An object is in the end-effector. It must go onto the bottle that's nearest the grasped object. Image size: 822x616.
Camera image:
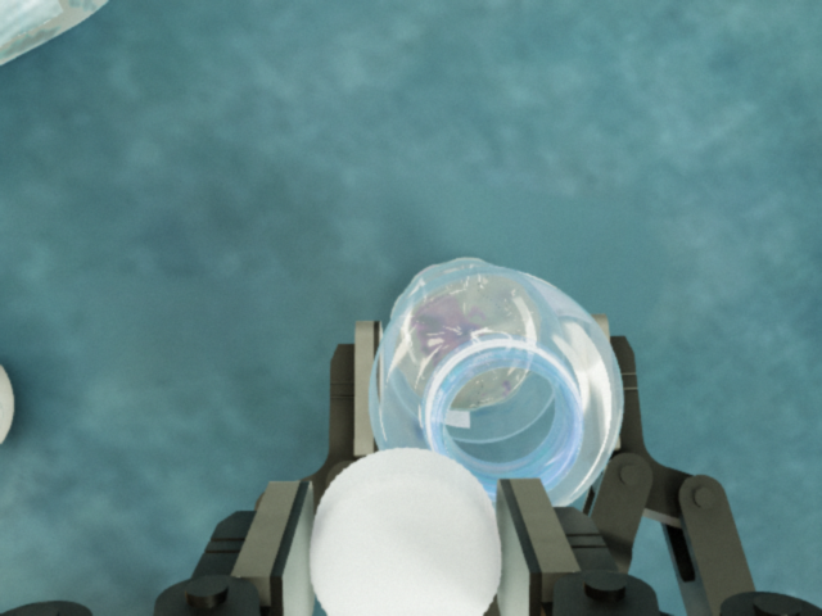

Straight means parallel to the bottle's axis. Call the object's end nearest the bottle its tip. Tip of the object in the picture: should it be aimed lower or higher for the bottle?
lower
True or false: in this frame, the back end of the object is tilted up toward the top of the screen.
False
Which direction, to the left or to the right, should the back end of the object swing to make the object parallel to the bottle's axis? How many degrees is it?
left, 1 deg
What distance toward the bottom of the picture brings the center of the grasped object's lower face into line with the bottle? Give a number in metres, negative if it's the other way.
-0.015
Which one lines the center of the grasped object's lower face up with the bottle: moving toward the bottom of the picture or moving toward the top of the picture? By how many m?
up, 0.015 m
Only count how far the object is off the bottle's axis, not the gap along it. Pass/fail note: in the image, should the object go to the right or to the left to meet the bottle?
To the right
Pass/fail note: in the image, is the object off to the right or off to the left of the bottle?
Off to the left
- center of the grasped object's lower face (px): (405, 534)
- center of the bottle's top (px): (509, 431)
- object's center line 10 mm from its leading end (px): (405, 561)
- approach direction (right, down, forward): [0.01, -0.08, 1.00]
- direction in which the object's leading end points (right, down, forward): [0.00, -0.21, 0.98]
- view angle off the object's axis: 26 deg
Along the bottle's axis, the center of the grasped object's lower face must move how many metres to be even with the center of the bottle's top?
Hard to tell from nearly end-on: about 0.005 to 0.023 m. A look from the side would settle it.
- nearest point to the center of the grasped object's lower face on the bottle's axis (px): (518, 450)
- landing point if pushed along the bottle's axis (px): (407, 506)
